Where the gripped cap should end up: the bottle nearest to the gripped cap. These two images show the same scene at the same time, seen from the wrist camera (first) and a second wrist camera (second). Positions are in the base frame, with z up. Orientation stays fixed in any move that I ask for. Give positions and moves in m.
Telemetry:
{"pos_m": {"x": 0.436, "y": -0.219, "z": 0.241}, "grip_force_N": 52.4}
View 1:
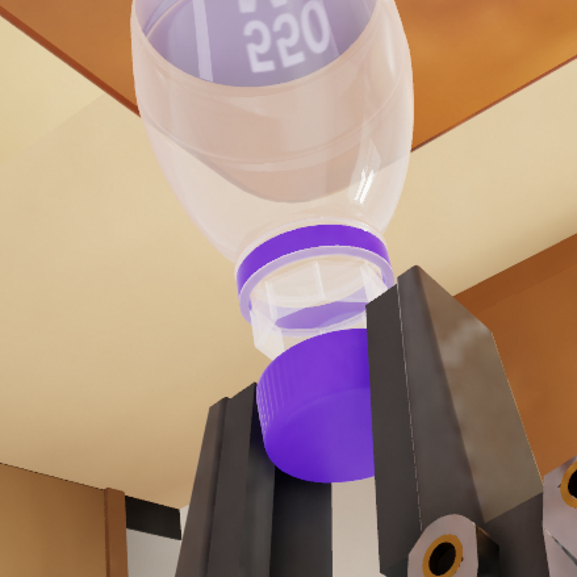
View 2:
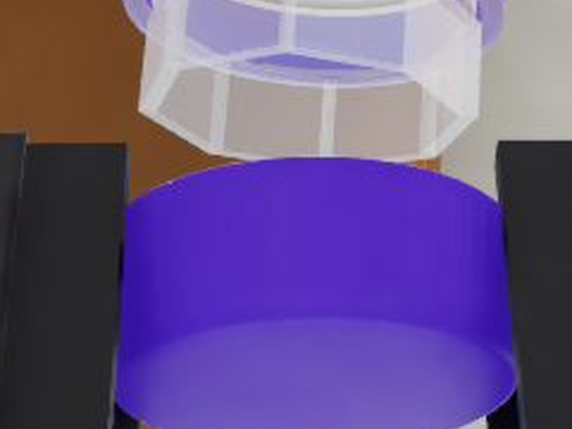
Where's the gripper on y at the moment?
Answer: -0.219
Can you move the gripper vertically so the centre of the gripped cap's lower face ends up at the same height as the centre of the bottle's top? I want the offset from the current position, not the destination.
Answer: {"x": 0.000, "y": 0.000, "z": -0.011}
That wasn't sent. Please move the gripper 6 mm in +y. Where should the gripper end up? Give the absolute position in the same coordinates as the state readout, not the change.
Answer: {"x": 0.436, "y": -0.213, "z": 0.241}
